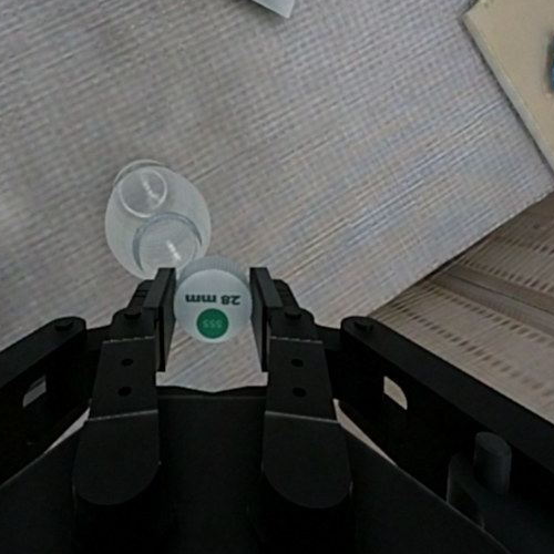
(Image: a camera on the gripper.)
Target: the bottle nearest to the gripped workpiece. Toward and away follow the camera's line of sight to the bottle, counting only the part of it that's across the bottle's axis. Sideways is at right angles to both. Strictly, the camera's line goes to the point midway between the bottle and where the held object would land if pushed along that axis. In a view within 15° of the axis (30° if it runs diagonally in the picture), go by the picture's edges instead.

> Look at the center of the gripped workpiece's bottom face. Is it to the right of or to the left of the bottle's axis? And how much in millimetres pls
7.5 mm right
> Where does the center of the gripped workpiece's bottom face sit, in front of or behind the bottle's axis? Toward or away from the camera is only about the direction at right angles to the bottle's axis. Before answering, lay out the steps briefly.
Leading end at (212, 291), bottle at (171, 256)
Gap along the axis ≈ 5.7 mm
Pushed straight on, it lands at (209, 286)
Its miss has a component of 45.6 px away from the viewer
Scale that way ≈ 2.26 px/mm
Offset = 45.6 / 2.26 = 20.2 mm
Answer: Behind
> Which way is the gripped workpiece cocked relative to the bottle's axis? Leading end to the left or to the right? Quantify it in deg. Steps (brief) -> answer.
Leading end at (212, 291)
10 mm back along its center line: (212, 302)
If it were straight, that would be at (218, 300)
The difference has a component of 5.9 px to the left
At about 2.6 px/mm, that's 5.9 / 2.6 = 2.3 mm
Its tail end leans asin(2.3 / 10) = 13° that way, so its leading end points to the right
Answer: 13° right
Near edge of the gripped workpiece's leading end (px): (195, 259)
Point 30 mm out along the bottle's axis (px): (182, 279)
